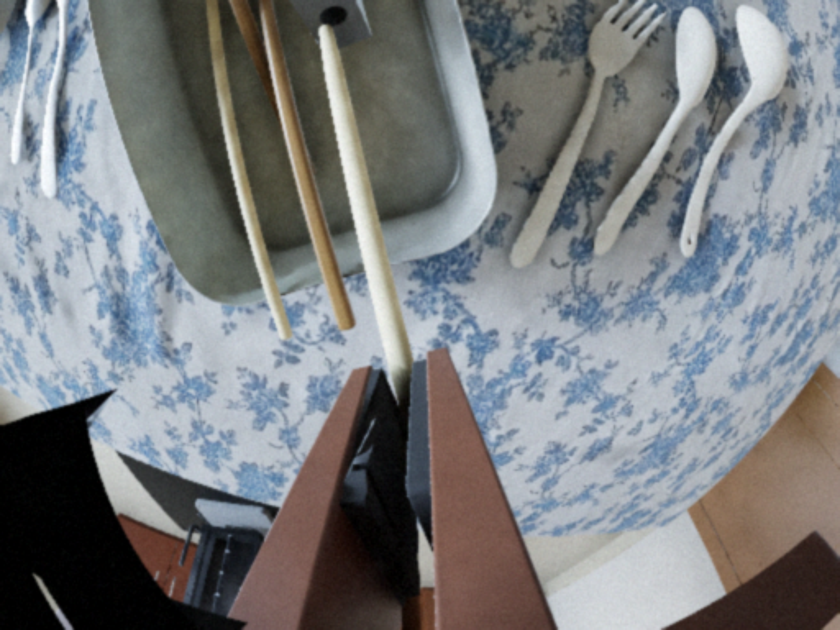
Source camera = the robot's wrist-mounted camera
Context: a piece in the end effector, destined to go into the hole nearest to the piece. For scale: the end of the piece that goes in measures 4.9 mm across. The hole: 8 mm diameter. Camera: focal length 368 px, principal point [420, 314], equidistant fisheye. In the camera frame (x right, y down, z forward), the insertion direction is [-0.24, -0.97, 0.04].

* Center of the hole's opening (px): [333, 16]
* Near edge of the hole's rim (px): [331, 6]
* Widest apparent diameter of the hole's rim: 28 px
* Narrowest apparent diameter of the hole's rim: 19 px
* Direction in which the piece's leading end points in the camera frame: [-0.24, -0.97, 0.04]
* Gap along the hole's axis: 1.0 mm
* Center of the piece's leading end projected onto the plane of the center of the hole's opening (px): [325, 25]

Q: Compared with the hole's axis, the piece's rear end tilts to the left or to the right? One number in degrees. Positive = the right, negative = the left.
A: 0

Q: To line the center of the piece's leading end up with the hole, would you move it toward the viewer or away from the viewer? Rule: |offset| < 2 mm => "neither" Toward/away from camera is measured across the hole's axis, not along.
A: Toward

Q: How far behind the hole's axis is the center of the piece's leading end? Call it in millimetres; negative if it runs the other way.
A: 3.1
